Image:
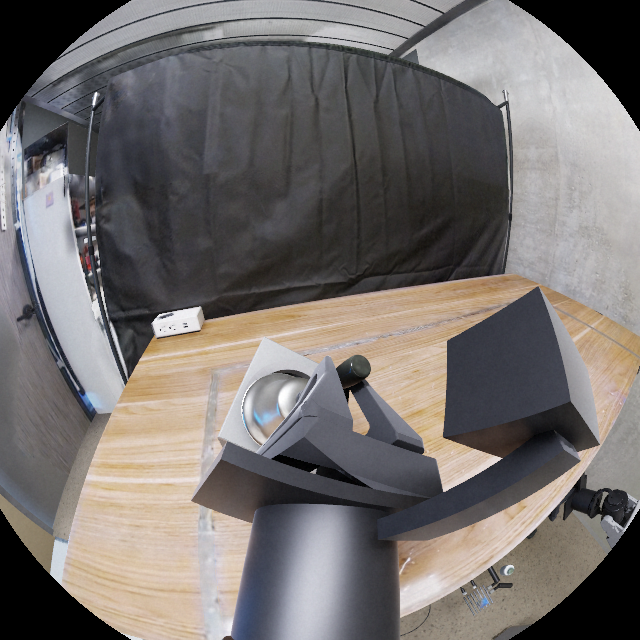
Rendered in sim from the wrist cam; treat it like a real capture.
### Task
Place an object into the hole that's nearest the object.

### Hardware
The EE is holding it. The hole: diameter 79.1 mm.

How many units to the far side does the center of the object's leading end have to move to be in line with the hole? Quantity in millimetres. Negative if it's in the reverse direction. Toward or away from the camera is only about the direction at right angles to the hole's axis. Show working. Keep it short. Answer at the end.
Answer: Leading end at (282, 412), hole at (291, 407)
Gap along the axis ≈ 6.7 mm
Pushed straight in, it lands at (280, 413)
Its miss has a component of 12.7 px to the near side
Scale that way ≈ 0.98 px/mm
Offset = 12.7 / 0.98 = 13.0 mm
=> 13.0
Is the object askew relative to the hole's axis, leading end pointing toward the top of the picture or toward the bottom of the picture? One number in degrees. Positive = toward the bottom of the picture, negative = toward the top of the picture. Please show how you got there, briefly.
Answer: Leading end at (282, 412)
50 mm back along its center line: (303, 400)
If it were straight, that would be at (300, 404)
The difference has a component of 2.3 px toward the top of the picture
At about 1.31 px/mm, that's 2.3 / 1.31 = 1.8 mm
Its back end leans asin(1.8 / 50) = 2° that way, so its leading end points toward the bottom of the picture
=> 2
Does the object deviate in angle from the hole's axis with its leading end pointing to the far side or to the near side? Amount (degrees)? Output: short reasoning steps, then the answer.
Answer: If it were straight, the object would be seen about 17° from end-on
It's seen about 22° from end-on
Its back end leans 22 - 17 = 5° to the far side, so its leading end points to the near side
=> near side, 5 deg
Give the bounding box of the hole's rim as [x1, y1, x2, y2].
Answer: [251, 369, 328, 447]
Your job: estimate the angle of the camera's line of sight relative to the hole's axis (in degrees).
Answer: 20 deg
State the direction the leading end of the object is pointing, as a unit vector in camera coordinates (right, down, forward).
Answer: [-0.45, 0.50, 0.74]
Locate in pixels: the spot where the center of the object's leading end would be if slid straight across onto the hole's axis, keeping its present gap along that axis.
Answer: (293, 406)
